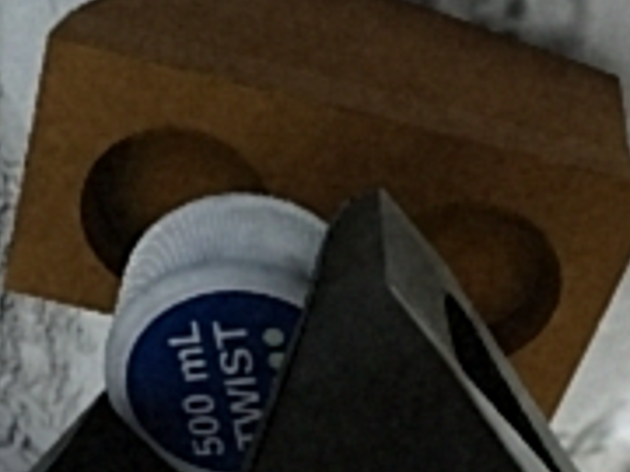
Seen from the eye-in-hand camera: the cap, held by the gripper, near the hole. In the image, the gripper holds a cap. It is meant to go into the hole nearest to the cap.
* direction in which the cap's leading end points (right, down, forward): [0.06, -0.33, 0.94]
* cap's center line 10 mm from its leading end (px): (239,353)
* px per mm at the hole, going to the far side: 5.3
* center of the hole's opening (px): (174,216)
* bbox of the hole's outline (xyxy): [80, 127, 271, 298]
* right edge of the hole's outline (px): (270,231)
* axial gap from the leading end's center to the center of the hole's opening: 30.4 mm
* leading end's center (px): (243,300)
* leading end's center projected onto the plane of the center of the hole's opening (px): (250,188)
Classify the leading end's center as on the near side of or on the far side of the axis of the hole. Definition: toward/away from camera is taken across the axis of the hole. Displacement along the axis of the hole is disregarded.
near side
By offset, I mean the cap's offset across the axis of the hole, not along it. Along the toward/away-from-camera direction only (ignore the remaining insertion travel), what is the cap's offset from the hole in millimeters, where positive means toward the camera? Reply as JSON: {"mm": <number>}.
{"mm": 7.2}
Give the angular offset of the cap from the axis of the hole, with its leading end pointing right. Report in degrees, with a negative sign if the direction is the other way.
0
